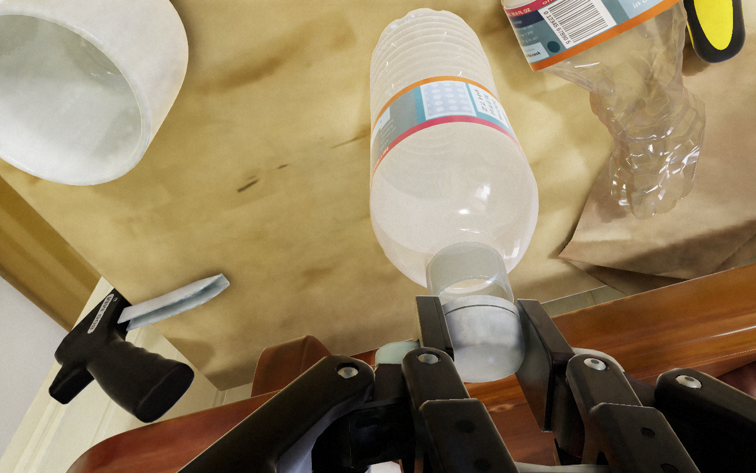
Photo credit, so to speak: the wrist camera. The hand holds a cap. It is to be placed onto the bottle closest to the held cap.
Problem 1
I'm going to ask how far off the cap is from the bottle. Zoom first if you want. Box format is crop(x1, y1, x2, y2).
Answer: crop(400, 250, 540, 390)
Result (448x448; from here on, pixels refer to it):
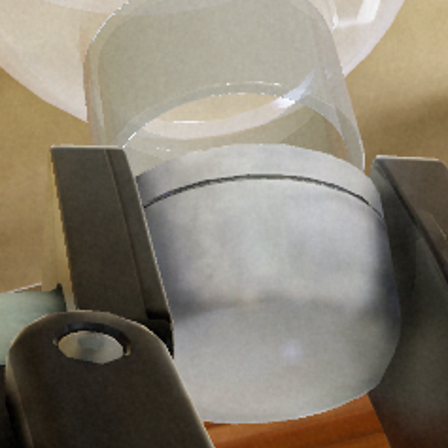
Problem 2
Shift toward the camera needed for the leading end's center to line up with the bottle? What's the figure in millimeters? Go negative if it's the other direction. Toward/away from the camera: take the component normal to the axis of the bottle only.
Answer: 1.0
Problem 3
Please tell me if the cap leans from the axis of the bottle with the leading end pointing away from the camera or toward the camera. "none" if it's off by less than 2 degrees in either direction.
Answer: toward
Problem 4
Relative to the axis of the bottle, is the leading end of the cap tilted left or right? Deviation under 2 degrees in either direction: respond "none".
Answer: right
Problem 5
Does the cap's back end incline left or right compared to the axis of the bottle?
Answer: left
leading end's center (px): (239, 219)
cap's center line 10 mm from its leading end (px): (252, 312)
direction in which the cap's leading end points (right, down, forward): [0.00, -0.76, 0.65]
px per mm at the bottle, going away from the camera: 7.0
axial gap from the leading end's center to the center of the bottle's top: 4.3 mm
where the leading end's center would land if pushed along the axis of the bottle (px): (233, 186)
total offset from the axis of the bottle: 1.0 mm
